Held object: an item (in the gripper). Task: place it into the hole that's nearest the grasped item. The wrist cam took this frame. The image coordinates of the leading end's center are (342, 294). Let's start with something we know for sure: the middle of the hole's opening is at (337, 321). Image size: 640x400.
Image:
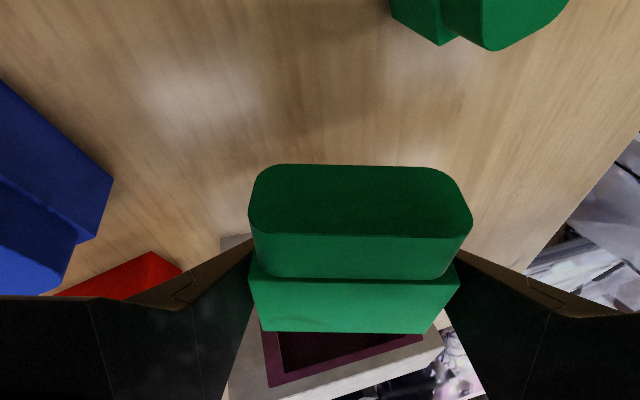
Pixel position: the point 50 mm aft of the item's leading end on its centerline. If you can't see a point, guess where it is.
(355, 215)

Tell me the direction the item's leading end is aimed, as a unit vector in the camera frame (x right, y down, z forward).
[-0.02, 0.71, 0.71]

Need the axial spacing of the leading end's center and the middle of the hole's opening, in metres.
0.045 m

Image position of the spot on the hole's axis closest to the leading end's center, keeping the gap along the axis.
(344, 279)

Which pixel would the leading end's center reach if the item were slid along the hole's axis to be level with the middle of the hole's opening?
(335, 334)

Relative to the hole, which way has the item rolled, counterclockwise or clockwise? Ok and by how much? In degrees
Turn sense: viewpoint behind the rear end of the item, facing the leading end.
Clockwise, 16°

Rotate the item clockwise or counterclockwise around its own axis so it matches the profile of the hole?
Counterclockwise

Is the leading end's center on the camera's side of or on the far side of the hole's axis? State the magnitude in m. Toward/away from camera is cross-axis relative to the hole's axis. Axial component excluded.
Camera's side, 0.007 m

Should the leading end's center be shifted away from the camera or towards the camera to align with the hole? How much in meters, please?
Away, 0.007 m

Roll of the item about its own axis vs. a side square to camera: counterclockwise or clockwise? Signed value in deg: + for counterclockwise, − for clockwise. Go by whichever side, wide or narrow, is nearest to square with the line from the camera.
11
